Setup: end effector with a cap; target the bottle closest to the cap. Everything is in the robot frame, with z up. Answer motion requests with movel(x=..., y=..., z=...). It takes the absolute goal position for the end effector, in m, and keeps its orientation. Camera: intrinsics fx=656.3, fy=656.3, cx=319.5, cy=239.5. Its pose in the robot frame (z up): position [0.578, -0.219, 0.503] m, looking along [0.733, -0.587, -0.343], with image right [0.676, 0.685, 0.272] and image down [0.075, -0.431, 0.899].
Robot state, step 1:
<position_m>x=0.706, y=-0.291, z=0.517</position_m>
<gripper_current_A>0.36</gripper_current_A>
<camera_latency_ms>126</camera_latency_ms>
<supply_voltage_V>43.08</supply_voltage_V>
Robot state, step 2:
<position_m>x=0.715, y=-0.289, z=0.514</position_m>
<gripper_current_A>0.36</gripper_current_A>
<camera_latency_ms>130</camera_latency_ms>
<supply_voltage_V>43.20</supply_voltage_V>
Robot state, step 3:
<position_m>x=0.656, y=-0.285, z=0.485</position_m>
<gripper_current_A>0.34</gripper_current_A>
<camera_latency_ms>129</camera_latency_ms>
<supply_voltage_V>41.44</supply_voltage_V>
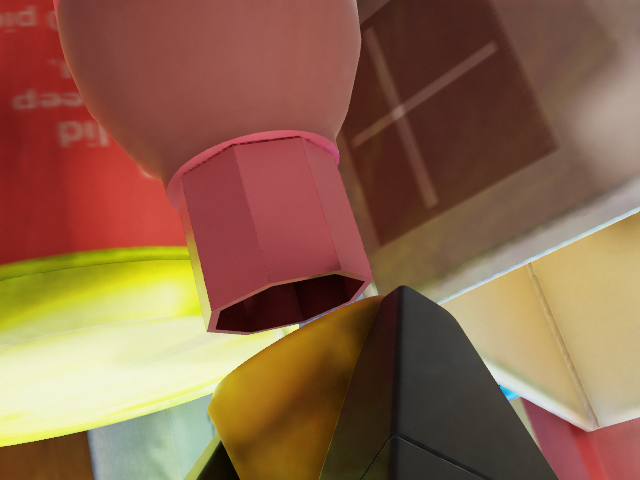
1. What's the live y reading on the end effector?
-0.285
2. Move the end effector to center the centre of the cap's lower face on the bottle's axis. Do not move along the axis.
movel(x=0.658, y=-0.288, z=0.485)
